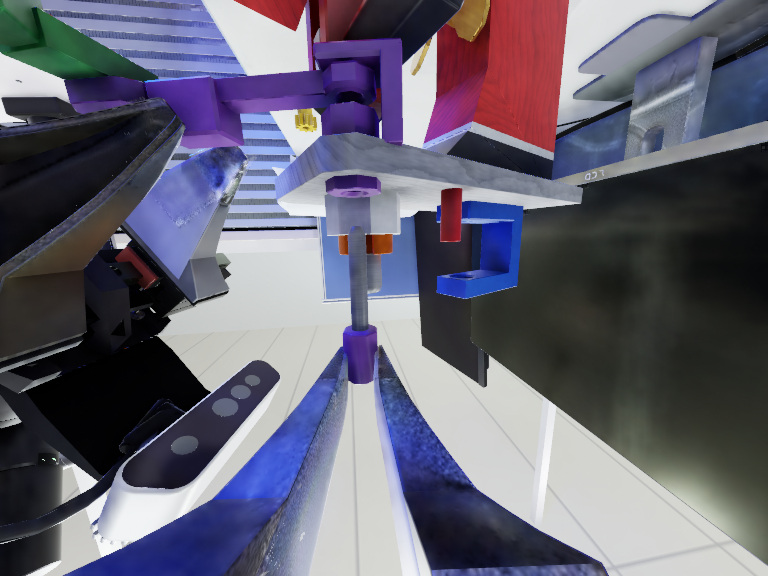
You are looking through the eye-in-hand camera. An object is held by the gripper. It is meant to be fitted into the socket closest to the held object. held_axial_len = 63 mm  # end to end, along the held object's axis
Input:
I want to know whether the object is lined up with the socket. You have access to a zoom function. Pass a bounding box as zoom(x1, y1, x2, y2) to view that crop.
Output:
zoom(290, 140, 450, 300)
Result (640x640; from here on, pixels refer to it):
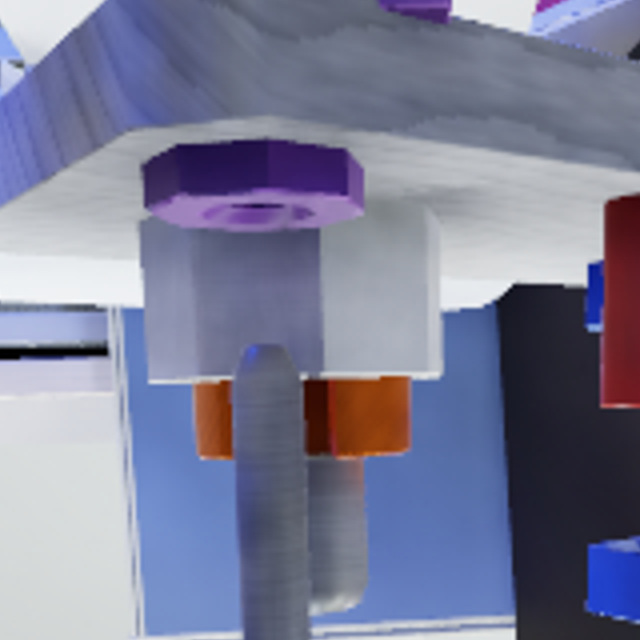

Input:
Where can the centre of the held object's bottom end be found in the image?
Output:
x=265, y=344

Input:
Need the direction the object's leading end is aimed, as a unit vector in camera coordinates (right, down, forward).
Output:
[-0.02, -0.98, -0.19]

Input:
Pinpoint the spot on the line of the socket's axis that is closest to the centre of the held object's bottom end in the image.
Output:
x=263, y=341

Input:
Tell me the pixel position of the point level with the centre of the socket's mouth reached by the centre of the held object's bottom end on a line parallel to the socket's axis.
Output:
x=259, y=224

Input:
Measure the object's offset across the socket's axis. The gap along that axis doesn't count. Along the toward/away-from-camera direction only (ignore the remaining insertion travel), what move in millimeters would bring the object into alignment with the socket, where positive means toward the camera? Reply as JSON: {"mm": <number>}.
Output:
{"mm": 5.5}

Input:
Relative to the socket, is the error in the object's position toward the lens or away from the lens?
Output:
Away from the lens

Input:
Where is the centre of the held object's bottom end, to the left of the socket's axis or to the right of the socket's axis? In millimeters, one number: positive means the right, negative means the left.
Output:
0.2

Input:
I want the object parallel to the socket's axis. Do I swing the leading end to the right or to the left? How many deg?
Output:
left, 1°
